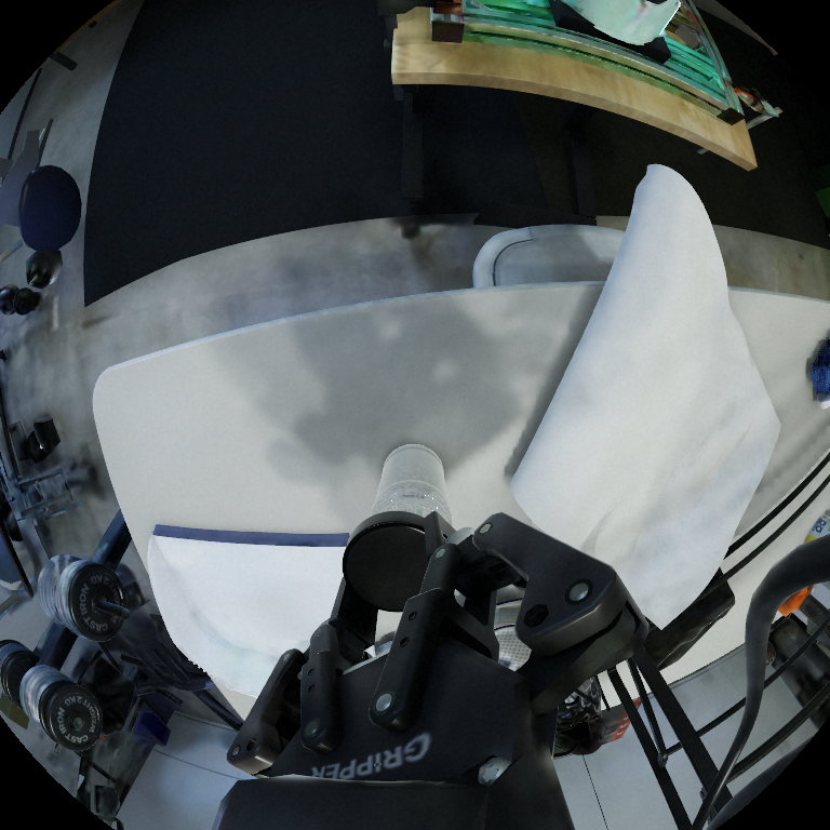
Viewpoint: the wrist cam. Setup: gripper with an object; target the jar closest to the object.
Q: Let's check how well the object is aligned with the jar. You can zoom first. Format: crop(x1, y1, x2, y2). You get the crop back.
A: crop(310, 450, 490, 630)
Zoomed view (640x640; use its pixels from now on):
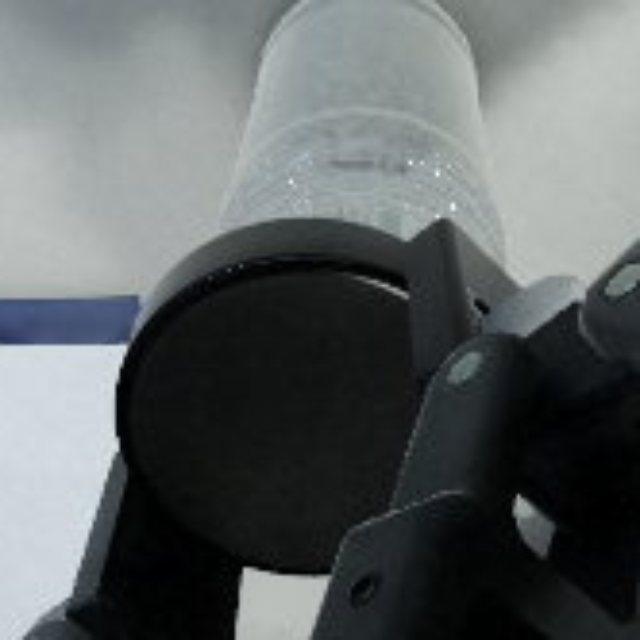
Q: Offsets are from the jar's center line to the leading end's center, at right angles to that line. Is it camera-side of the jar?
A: Yes.
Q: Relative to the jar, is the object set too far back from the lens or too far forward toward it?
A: Too far forward toward the lens, 2.1 mm.
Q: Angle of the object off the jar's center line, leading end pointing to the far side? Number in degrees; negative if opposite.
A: 6
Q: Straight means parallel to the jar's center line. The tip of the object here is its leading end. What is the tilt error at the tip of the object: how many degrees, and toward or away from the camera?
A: 6° away from the camera
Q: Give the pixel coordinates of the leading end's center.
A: [310, 382]
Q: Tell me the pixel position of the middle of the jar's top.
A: [357, 316]
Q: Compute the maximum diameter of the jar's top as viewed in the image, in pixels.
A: 285 px
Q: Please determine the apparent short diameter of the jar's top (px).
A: 235 px
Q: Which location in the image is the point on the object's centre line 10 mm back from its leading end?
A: [308, 419]
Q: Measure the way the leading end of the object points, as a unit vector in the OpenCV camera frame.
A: [-0.02, -0.11, 0.99]
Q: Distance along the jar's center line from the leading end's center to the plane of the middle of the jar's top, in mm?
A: 21.4 mm
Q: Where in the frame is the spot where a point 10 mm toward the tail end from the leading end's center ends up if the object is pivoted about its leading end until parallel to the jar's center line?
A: [306, 425]
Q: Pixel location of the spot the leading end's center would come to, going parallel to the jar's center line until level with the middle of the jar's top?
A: [318, 302]
